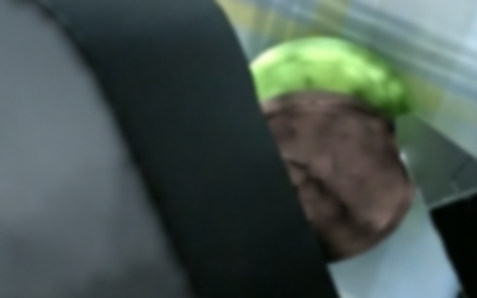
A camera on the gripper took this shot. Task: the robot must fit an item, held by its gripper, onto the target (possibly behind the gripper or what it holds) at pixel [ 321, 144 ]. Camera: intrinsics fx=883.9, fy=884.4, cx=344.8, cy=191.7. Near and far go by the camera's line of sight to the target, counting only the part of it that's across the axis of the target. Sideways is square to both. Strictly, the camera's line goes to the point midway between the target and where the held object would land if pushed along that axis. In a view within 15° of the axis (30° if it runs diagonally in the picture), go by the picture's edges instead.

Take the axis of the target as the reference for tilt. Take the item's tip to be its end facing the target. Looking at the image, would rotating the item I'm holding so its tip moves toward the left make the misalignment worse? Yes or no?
Yes

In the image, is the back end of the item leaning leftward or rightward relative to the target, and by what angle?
Rightward, 10.7°

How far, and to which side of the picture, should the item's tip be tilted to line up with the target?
10.7° to the right

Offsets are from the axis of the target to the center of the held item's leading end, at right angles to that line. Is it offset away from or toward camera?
Away
